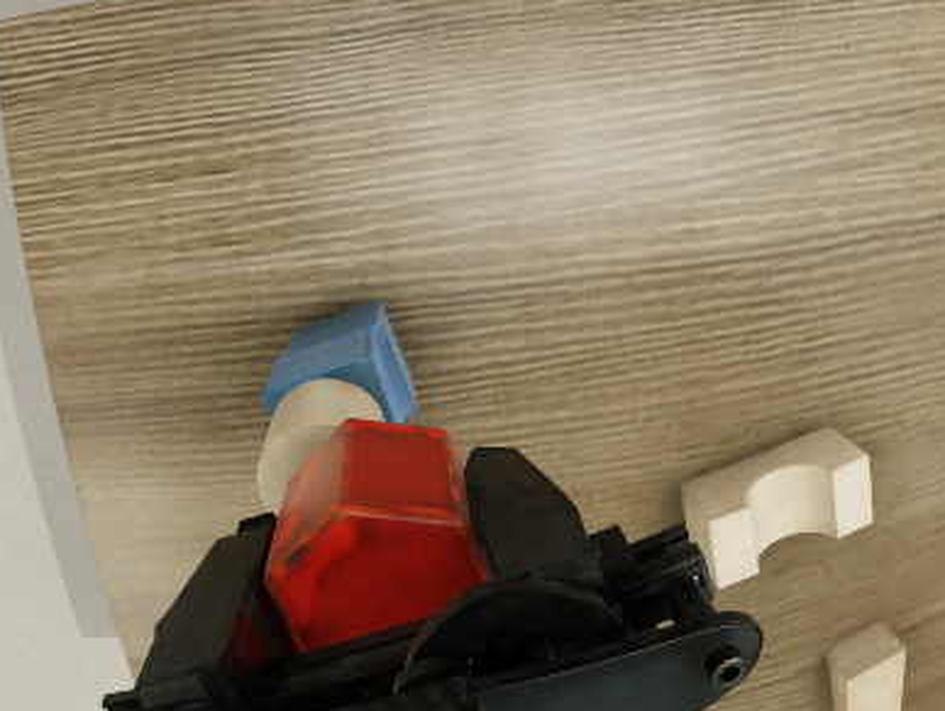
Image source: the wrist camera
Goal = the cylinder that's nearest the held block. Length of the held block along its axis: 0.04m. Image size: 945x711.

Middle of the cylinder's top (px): [322, 483]
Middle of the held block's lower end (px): [381, 495]
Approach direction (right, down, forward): [0.00, -0.10, 1.00]
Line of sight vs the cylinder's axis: 26°
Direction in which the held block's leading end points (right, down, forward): [0.01, -0.11, 0.99]
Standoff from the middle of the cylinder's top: 0.7 mm
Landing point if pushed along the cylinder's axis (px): [381, 494]
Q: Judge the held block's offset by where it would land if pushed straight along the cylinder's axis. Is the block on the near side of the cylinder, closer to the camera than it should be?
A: No
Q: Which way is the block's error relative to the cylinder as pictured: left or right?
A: Right
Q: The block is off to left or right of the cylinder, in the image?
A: Right
